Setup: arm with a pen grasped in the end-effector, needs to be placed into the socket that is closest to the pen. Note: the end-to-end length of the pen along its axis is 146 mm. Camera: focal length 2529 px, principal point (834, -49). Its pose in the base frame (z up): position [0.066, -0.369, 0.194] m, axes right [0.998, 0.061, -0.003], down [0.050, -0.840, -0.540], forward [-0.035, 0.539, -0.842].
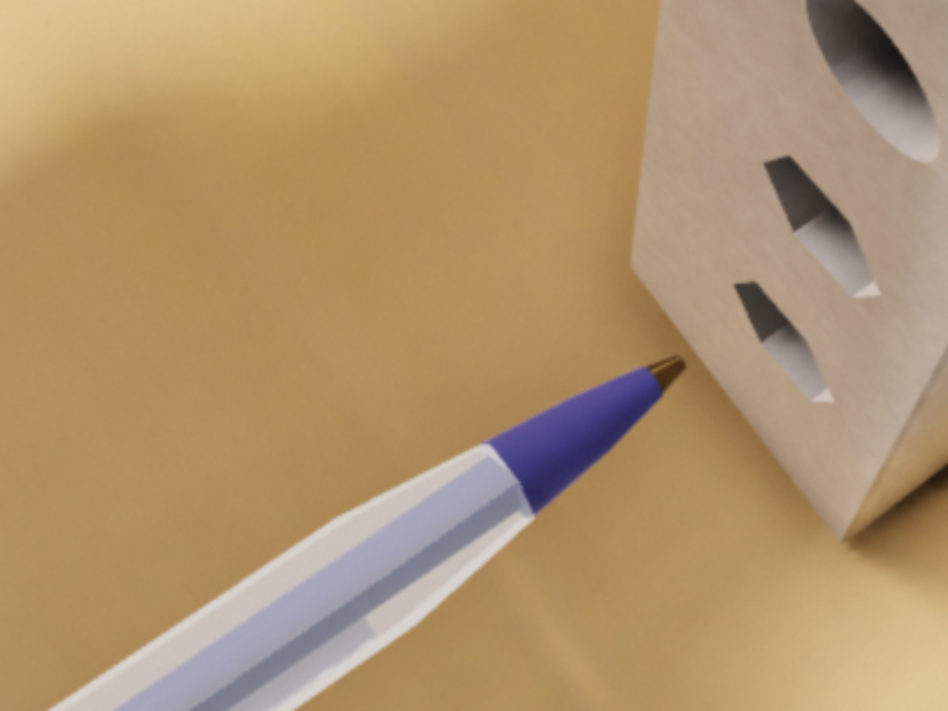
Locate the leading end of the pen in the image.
(683, 359)
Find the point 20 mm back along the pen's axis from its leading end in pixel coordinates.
(406, 549)
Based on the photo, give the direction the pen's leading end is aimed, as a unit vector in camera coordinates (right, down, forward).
[0.78, -0.48, 0.40]
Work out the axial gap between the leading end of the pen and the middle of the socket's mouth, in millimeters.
10.6
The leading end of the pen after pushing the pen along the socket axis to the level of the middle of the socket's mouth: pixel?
(820, 261)
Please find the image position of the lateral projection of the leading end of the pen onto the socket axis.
(680, 328)
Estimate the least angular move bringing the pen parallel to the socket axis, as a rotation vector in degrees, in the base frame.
[3, -3, 0]
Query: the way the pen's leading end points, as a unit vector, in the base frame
[0.74, 0.67, -0.08]
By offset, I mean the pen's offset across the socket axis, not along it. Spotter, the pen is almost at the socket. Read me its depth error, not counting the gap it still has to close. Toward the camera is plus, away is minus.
-4.5 mm
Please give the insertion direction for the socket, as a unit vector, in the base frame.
[0.74, 0.67, 0.00]
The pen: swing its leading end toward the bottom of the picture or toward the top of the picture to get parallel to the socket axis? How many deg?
1.4° up
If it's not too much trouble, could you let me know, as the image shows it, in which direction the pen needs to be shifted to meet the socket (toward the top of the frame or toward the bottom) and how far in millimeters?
Toward the top of the frame, 1.7 mm
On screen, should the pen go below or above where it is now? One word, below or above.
above
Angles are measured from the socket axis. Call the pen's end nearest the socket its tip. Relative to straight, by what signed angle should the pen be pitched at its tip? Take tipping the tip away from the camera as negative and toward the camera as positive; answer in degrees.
+4.4°
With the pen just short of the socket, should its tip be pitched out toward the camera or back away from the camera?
Out toward the camera
